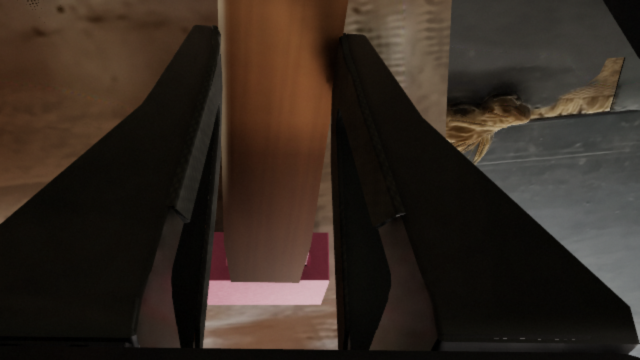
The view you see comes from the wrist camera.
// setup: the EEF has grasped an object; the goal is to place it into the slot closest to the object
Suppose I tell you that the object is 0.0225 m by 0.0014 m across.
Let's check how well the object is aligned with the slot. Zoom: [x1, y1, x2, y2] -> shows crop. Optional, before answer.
[130, 10, 480, 360]
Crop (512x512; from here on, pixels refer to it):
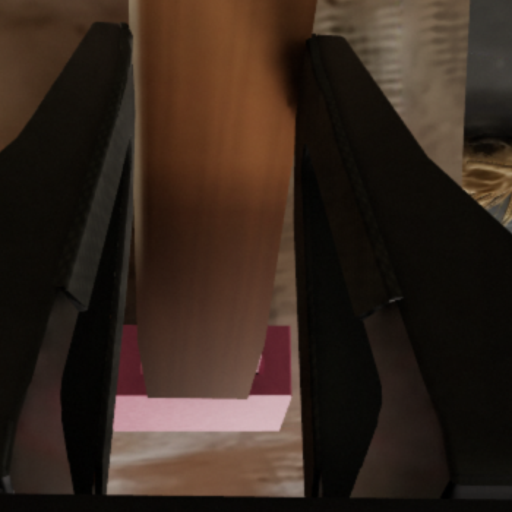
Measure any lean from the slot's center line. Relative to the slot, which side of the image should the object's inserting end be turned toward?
Right
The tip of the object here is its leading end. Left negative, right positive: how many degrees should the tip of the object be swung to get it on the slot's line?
1.6°
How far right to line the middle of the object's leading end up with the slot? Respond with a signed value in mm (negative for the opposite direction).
1
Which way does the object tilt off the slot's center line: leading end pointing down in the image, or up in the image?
Down
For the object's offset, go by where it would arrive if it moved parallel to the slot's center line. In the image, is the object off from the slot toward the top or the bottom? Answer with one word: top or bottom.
bottom
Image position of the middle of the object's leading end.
(197, 395)
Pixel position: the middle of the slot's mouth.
(202, 359)
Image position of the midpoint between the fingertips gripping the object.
(217, 66)
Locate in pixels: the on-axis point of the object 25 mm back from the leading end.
(202, 323)
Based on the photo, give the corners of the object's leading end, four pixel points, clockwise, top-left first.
(147, 391), (248, 392), (248, 399), (146, 397)
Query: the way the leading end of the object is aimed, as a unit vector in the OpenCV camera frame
[-0.09, 0.61, 0.79]
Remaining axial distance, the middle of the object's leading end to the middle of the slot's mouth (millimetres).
Hard to tell when looking along the axis: roughly 18 to 43 mm. A look from the side would help.
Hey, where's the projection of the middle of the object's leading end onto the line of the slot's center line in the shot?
(202, 317)
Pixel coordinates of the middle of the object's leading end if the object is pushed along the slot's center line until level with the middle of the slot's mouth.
(198, 427)
